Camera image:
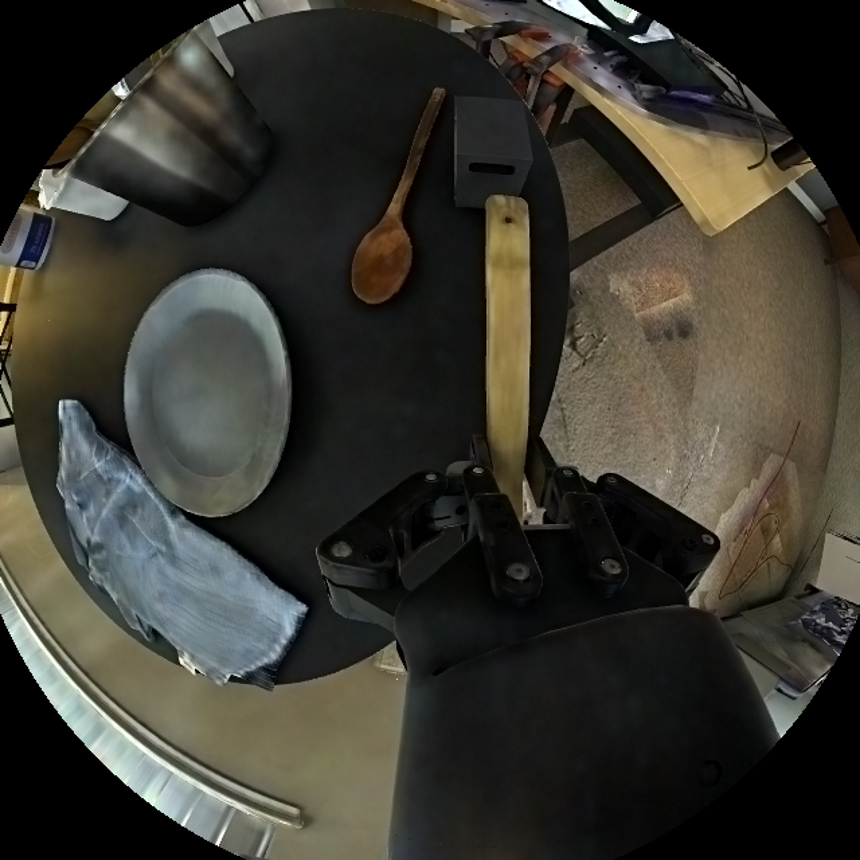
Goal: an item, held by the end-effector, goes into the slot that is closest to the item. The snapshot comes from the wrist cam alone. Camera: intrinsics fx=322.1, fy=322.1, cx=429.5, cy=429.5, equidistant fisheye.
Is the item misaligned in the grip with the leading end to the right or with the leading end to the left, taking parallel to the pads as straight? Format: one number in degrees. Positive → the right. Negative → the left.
0
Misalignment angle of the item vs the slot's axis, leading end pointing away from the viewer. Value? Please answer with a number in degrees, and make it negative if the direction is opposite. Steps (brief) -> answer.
If it were straight, the item would be seen about 57° from end-on
It's seen about 53° from end-on
Its rear end leans 57 - 53 = 4° toward the viewer, so its leading end points away from the viewer
Final answer: +4
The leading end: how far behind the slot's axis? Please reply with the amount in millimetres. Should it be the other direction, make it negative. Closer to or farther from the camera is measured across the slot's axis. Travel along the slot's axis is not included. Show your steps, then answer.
Leading end at (506, 197), slot at (492, 168)
Gap along the axis ≈ 20.0 mm
Pushed straight in, it lands at (504, 172)
Its miss has a component of 4.4 px away from the viewer
Scale that way ≈ 0.93 px/mm
Offset = 4.4 / 0.93 = 4.7 mm
Final answer: +4.7
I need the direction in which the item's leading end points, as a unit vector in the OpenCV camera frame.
[0.04, -1.00, -0.07]
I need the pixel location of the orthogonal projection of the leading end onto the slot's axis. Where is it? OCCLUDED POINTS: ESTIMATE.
(493, 193)
